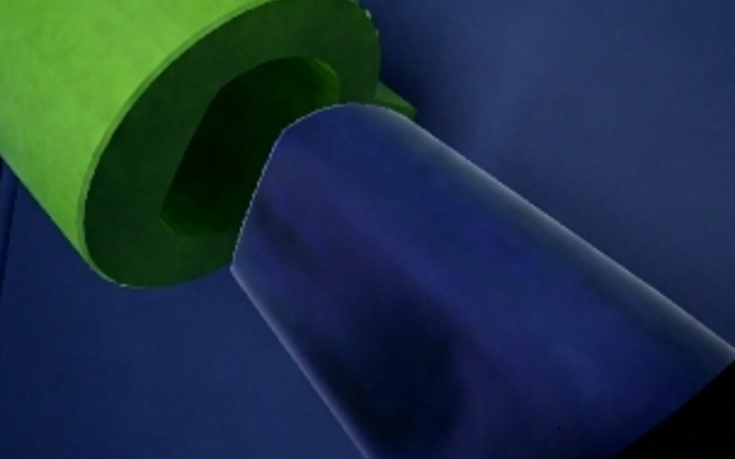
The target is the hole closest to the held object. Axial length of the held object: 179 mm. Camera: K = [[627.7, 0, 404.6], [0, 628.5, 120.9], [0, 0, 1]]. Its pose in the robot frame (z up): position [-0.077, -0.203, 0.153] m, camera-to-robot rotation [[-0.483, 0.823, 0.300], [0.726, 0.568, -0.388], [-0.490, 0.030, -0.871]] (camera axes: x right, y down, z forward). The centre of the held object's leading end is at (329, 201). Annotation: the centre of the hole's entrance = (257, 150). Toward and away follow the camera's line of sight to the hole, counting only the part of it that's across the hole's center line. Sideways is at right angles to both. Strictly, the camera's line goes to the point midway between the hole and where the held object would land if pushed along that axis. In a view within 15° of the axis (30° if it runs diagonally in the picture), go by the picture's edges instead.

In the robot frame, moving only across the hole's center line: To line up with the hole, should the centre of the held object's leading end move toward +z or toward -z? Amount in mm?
+z, 2 mm
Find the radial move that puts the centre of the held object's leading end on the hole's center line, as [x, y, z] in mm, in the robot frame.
[0.6, 0.0, 2.3]
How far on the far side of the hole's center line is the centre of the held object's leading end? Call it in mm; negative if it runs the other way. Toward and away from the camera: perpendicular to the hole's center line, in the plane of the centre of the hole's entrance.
2
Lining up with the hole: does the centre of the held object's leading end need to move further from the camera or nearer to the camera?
Nearer
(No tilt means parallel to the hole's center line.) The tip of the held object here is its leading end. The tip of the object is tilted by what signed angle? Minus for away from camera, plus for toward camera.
-19°
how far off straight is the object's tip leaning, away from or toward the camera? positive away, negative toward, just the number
+19°
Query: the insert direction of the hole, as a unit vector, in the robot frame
[0.00, -1.00, 0.00]
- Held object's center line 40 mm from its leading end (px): (530, 395)
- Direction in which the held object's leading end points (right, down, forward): [-0.61, -0.43, 0.66]
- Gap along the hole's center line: 14 mm
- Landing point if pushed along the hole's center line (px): (269, 145)
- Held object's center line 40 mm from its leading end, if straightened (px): (549, 401)
